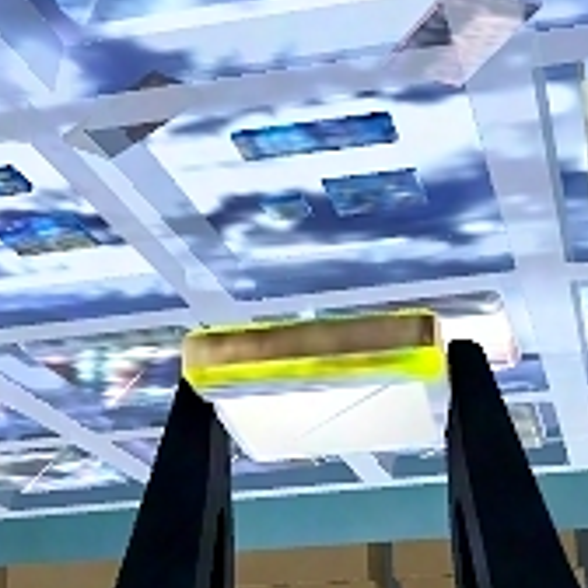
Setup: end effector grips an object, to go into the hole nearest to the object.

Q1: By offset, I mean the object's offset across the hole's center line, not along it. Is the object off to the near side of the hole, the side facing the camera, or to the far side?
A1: far
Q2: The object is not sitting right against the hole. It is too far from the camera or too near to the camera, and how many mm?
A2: Too far from the camera, by 8 mm.
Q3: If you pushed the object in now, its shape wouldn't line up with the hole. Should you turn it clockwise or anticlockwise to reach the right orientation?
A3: Turn it anticlockwise.
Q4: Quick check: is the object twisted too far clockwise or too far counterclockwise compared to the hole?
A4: clockwise
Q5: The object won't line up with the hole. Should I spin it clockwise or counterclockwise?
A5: Spin it 5.0° counterclockwise.
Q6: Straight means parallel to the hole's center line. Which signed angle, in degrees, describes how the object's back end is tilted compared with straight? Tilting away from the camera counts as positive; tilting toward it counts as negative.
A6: -1.7°
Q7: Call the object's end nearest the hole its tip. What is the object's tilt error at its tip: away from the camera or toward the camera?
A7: The tip is off by 1.7° away from the camera.
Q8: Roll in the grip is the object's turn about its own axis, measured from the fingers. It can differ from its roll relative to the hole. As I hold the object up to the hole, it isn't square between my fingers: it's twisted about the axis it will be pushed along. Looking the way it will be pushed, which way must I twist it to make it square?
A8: Clockwise
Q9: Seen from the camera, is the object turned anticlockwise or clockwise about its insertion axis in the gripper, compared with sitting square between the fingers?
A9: Anticlockwise
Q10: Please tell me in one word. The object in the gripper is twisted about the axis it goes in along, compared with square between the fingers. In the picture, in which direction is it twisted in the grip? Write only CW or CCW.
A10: CCW
